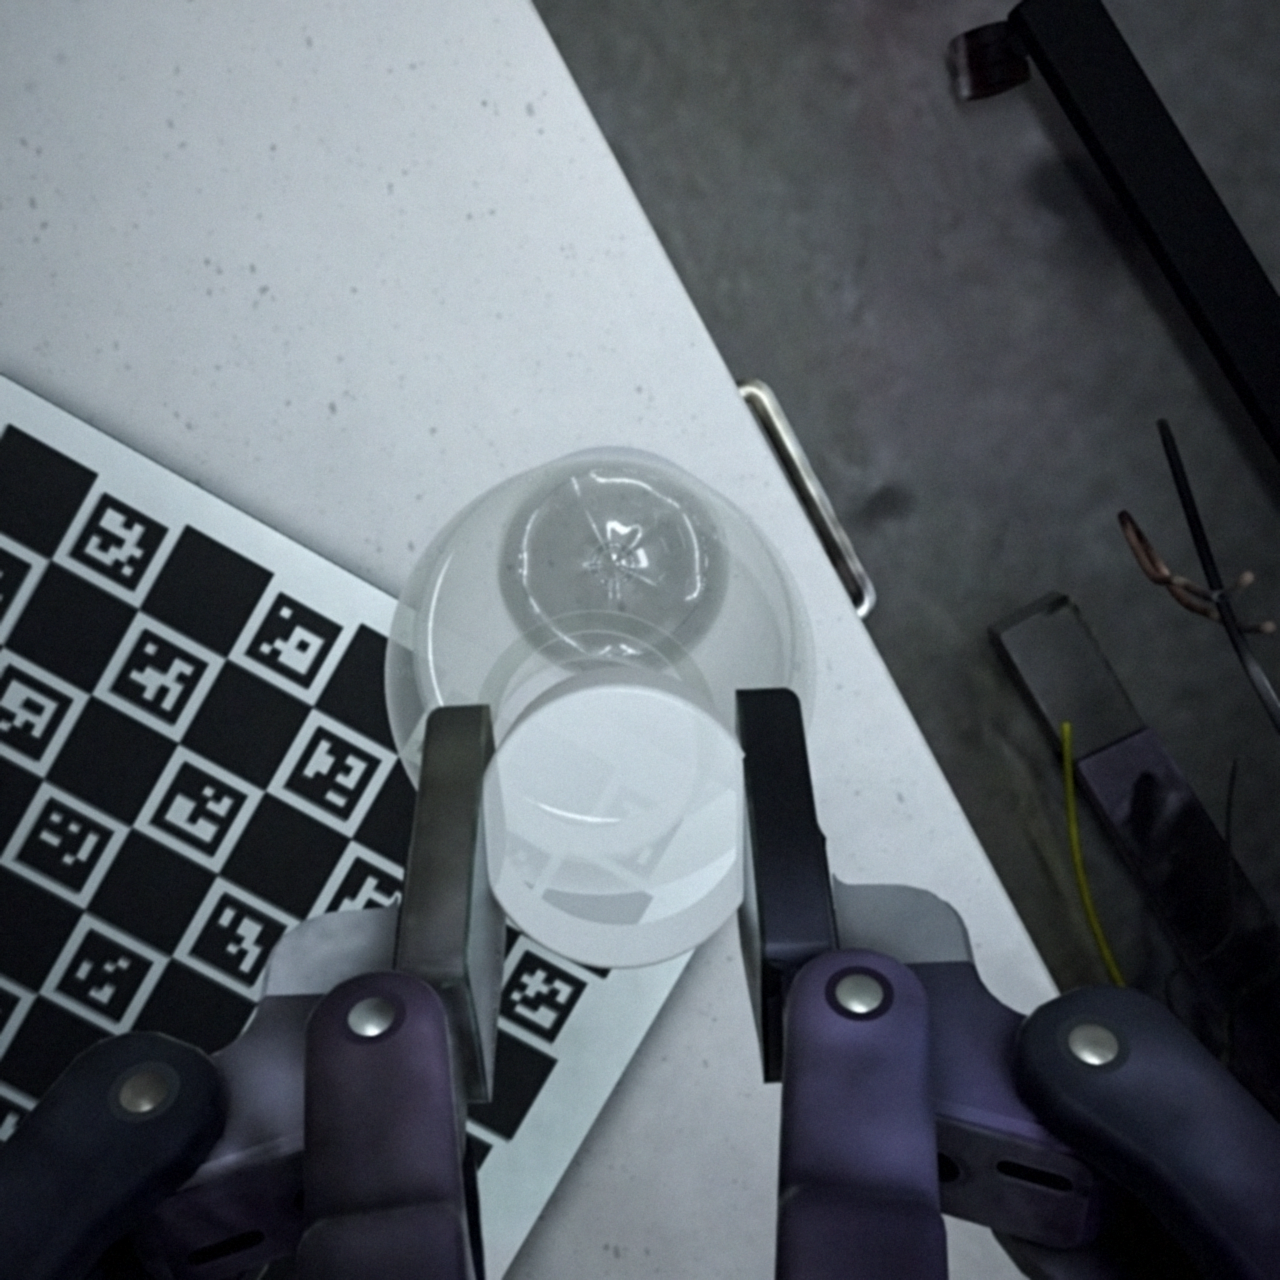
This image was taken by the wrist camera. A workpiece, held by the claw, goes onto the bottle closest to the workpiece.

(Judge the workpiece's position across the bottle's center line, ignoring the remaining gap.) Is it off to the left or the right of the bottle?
right

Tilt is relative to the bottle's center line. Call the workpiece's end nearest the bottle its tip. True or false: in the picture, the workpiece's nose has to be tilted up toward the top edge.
True

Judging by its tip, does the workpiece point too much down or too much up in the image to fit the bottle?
down

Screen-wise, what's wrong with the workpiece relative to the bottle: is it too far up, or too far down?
It's too far down on the screen.
